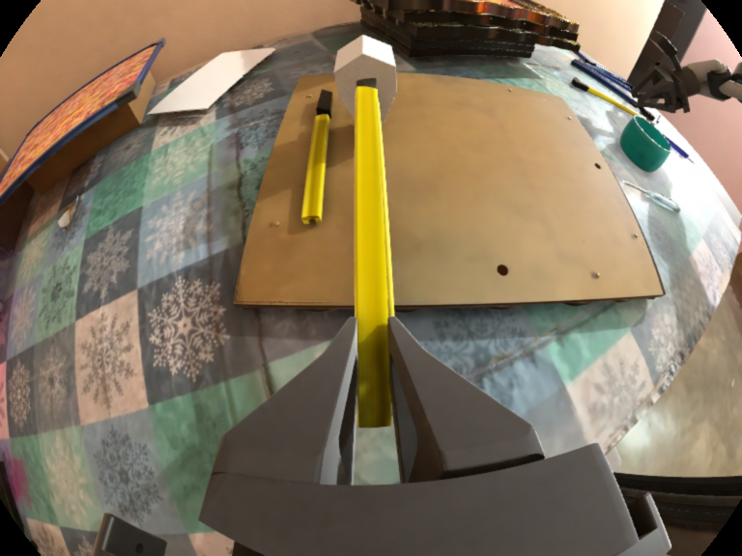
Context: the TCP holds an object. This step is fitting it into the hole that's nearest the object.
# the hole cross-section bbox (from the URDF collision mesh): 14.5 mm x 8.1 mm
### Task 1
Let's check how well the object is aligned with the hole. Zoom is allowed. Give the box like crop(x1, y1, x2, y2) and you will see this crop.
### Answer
crop(290, 40, 410, 160)
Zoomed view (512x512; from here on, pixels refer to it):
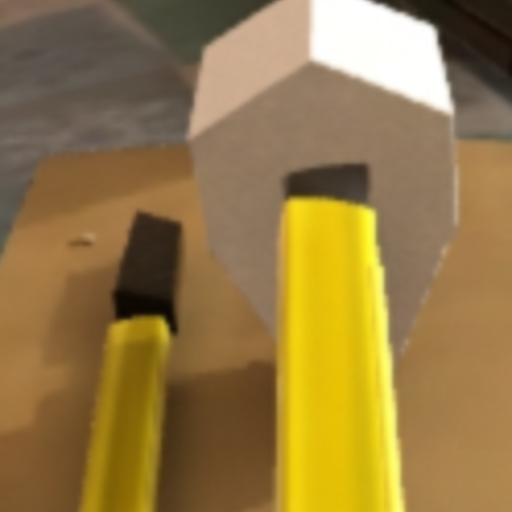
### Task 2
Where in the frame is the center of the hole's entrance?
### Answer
[327, 186]
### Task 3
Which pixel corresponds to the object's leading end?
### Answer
[327, 217]
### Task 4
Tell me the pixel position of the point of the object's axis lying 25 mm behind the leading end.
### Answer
[330, 326]
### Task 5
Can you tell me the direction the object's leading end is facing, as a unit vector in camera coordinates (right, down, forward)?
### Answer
[-0.02, -0.96, 0.28]
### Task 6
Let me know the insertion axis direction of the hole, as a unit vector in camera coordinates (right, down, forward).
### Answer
[-0.02, -0.90, 0.43]
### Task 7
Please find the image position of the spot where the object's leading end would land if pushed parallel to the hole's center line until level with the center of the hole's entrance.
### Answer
[326, 143]
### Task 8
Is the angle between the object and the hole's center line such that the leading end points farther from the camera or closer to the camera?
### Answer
Closer
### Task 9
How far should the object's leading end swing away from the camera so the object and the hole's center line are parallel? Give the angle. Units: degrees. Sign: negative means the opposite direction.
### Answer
9
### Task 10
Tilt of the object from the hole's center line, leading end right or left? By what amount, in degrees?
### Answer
0°
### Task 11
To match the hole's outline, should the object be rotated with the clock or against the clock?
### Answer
against
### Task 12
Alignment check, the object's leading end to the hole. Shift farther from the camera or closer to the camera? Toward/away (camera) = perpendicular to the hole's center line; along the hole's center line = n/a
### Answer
Farther
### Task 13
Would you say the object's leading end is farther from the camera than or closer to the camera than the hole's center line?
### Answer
Closer
